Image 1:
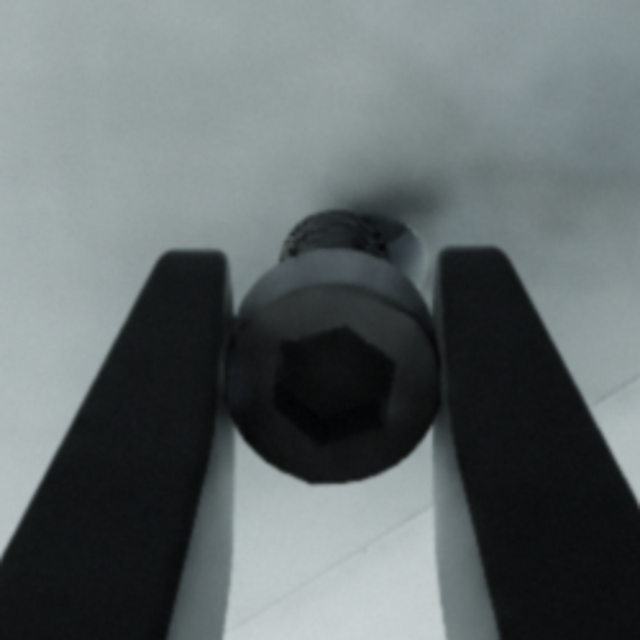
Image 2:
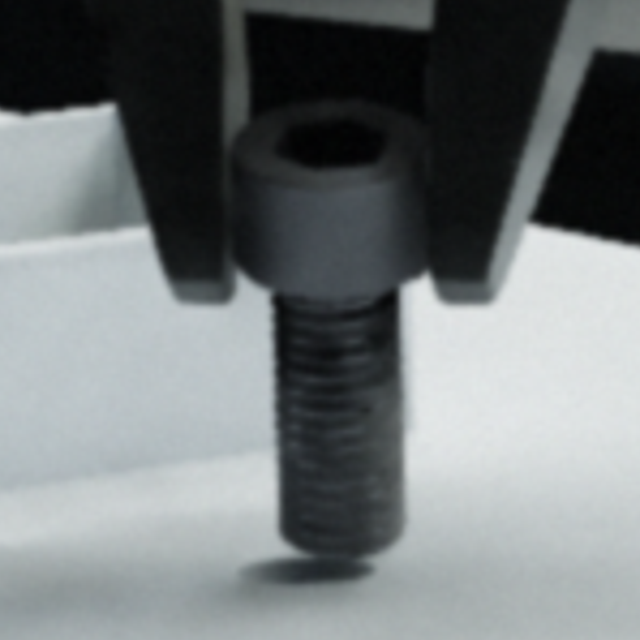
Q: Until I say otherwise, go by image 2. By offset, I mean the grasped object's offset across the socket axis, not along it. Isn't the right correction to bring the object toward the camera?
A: No
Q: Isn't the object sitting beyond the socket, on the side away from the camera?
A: No
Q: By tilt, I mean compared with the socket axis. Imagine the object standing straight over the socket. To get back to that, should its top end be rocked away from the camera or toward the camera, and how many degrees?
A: Away from the camera, 18 degrees.
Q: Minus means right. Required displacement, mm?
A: 2.5 mm
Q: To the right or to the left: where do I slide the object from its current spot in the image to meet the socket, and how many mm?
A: To the left, 2.5 mm
